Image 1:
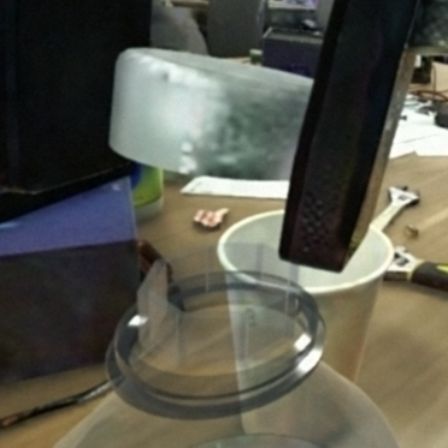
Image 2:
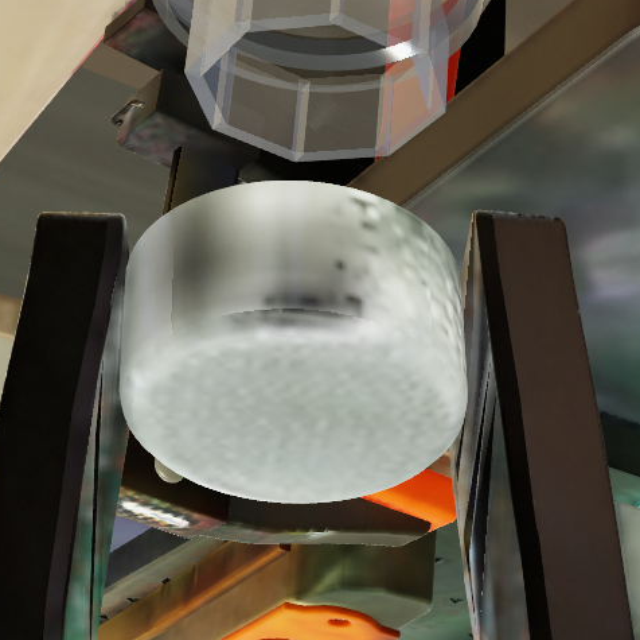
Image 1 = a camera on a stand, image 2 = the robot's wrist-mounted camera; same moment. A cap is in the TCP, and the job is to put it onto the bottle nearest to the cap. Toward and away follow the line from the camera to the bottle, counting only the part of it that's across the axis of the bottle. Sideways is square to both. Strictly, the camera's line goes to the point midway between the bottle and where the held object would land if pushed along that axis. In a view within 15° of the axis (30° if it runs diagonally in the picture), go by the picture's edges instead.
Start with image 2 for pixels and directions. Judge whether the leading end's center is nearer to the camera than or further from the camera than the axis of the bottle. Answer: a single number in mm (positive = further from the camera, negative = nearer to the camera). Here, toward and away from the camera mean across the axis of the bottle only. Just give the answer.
0
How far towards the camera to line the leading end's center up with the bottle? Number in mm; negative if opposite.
0
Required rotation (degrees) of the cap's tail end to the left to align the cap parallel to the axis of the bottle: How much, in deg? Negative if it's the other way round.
3.7
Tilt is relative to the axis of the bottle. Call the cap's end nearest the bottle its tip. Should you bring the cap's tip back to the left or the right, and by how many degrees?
The right, 3.7°
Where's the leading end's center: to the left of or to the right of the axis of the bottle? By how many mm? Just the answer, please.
0 mm
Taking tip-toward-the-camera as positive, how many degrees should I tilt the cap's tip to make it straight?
8.3 degrees
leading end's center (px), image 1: [225, 152]
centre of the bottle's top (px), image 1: [225, 275]
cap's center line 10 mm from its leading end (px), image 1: [236, 77]
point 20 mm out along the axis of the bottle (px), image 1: [227, 141]
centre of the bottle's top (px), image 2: [315, 92]
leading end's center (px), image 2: [292, 292]
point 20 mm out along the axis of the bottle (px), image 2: [294, 309]
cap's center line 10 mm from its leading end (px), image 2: [291, 402]
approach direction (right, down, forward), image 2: [0.10, -0.89, 0.45]
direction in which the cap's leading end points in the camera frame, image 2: [0.03, -0.82, 0.58]
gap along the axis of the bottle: 18 mm
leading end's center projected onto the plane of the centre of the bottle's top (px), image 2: [311, 92]
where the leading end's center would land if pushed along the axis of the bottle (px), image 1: [223, 275]
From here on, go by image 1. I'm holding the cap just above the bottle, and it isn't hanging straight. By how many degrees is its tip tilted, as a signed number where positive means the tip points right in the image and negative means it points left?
-6.8°
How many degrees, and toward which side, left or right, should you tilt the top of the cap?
6.8 degrees, left
